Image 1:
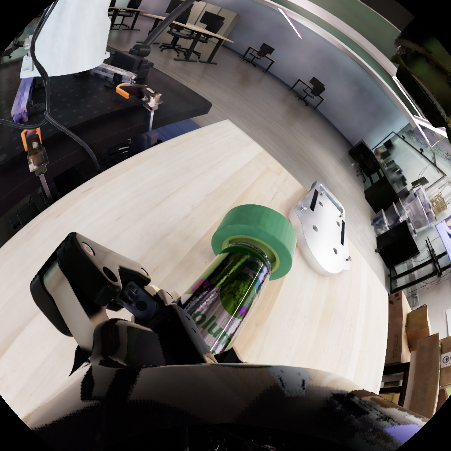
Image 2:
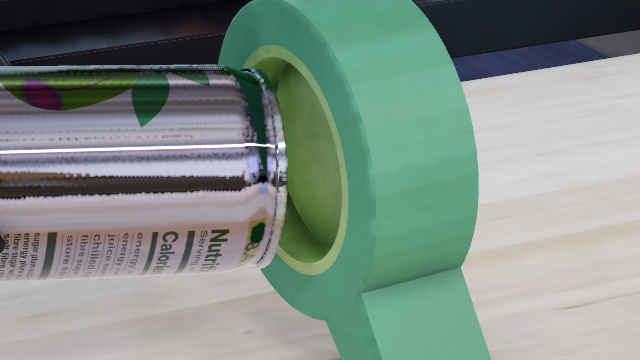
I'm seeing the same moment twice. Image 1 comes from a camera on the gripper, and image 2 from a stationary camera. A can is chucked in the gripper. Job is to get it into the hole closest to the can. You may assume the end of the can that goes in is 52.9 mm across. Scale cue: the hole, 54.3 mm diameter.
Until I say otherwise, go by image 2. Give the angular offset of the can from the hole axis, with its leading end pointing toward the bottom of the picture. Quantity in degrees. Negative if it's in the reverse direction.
10.7
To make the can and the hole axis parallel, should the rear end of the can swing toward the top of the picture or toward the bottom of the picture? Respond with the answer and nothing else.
down
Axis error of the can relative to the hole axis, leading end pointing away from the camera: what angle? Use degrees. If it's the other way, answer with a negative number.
-8.6
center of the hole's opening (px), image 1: (249, 257)
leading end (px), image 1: (246, 263)
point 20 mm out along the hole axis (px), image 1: (243, 273)
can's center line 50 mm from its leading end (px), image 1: (220, 300)
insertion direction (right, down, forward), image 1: [0.38, -0.66, 0.65]
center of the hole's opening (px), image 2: (288, 160)
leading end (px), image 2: (258, 167)
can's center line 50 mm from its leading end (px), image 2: (64, 172)
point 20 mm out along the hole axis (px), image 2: (219, 176)
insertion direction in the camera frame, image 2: [0.87, -0.20, 0.46]
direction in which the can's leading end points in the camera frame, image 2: [0.95, -0.03, 0.32]
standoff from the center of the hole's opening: 8.7 mm
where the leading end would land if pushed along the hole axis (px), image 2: (287, 161)
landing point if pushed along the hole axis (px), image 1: (249, 257)
